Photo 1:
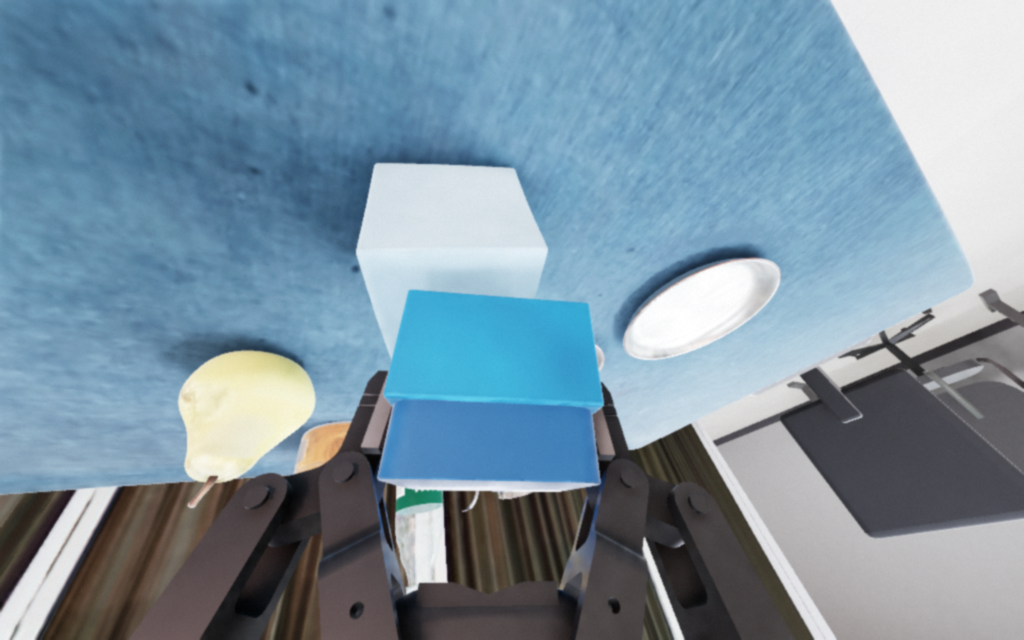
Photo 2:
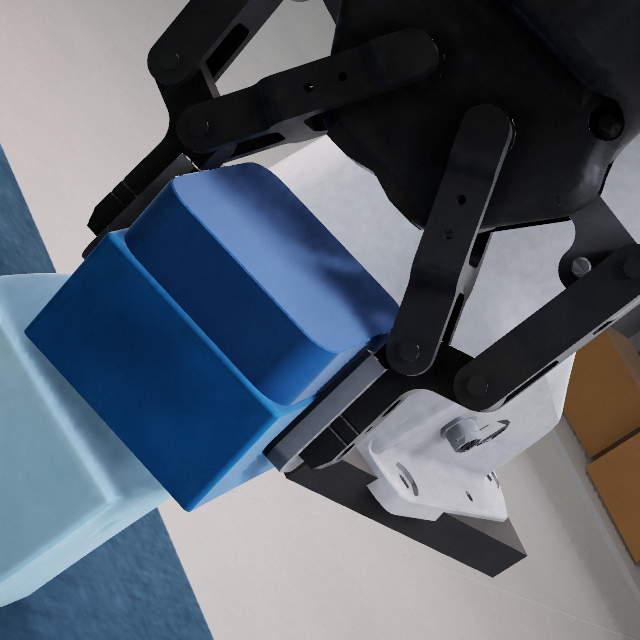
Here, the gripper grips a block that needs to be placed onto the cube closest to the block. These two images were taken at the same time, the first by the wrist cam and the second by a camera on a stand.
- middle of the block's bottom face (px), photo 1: (495, 338)
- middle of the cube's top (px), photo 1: (458, 317)
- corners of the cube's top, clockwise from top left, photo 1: (354, 255), (547, 251), (520, 353), (391, 366)
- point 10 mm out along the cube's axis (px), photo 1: (460, 335)
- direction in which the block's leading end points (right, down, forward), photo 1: [0.01, -0.85, 0.53]
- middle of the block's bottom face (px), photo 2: (159, 398)
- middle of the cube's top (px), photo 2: (99, 375)
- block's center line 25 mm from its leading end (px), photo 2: (218, 334)
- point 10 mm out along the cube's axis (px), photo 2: (129, 354)
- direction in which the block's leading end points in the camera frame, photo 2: [-0.63, 0.68, 0.37]
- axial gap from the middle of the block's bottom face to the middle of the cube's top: 11.7 mm
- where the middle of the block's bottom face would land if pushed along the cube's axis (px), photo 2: (125, 422)
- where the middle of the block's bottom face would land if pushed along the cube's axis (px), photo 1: (491, 318)

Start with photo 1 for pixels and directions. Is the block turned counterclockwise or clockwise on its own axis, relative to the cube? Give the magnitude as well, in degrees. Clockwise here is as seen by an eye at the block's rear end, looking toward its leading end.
2° counterclockwise

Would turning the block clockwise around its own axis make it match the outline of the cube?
yes

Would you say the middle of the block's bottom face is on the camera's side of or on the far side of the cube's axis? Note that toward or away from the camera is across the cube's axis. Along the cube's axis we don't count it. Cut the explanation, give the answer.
far side

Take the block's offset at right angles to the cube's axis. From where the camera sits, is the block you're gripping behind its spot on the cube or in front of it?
Behind

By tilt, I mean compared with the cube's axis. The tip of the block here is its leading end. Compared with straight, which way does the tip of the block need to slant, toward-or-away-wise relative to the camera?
Away from the camera

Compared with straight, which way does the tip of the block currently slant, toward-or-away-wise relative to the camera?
Toward the camera

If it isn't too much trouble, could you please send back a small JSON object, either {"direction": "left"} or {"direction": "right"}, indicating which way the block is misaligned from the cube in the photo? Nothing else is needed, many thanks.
{"direction": "right"}

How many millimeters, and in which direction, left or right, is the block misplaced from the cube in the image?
14.2 mm, right

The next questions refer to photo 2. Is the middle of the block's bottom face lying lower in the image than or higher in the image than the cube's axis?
lower

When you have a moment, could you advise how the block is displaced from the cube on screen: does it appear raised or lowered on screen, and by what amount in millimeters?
Lowered, 14.0 mm
